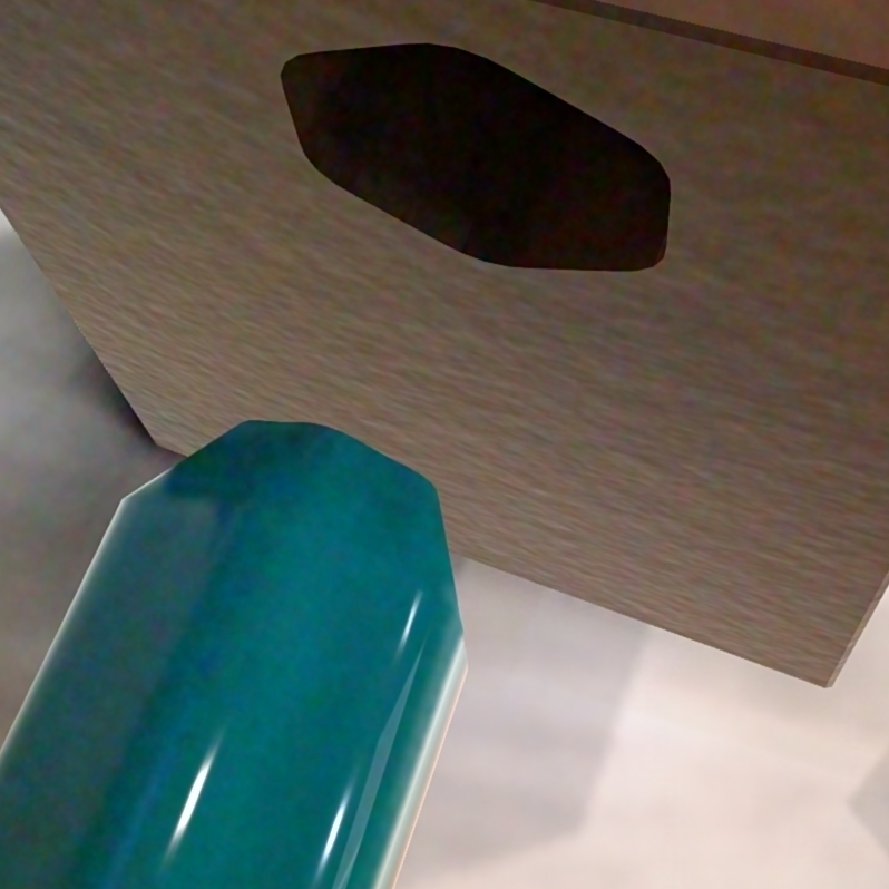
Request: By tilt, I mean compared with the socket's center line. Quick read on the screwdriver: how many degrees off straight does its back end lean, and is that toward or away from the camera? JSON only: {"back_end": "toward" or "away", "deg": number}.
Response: {"back_end": "toward", "deg": 4.9}

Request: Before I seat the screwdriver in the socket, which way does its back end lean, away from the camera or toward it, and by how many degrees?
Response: Toward the camera, by 4.9 degrees.
